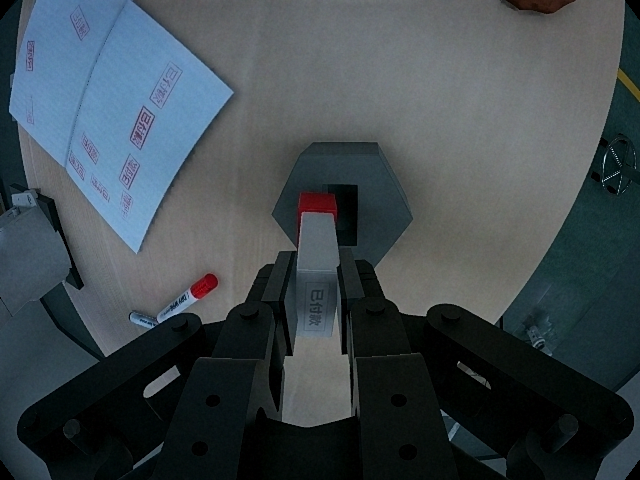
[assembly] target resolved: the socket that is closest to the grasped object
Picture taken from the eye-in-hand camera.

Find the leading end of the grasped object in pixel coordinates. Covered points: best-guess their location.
(315, 223)
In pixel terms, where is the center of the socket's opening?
(340, 216)
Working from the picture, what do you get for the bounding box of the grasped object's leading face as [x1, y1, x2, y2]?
[298, 191, 334, 252]
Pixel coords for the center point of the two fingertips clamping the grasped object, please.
(316, 279)
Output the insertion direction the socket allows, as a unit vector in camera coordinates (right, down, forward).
[0.17, -0.51, 0.84]
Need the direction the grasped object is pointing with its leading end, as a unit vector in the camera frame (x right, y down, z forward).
[-0.02, -0.51, 0.86]
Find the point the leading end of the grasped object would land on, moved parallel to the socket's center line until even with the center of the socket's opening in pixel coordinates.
(317, 219)
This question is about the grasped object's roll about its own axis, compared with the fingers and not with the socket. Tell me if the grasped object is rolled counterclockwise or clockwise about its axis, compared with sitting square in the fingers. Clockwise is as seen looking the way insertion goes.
clockwise
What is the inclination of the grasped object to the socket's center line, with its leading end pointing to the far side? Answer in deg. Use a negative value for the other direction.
3
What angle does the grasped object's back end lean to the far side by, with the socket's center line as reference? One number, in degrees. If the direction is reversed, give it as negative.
-3
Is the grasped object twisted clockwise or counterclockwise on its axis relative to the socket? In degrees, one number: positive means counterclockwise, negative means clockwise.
-7
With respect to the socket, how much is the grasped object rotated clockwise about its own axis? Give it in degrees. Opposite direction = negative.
7
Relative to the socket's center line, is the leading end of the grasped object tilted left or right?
left
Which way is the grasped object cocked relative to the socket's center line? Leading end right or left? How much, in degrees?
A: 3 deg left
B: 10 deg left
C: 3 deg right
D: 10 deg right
B
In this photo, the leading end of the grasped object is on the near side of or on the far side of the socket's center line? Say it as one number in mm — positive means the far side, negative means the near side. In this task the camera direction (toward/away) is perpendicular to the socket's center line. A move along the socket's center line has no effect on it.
6.3
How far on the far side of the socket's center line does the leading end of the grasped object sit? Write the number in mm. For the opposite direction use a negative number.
6.3
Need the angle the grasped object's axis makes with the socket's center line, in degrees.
11 deg
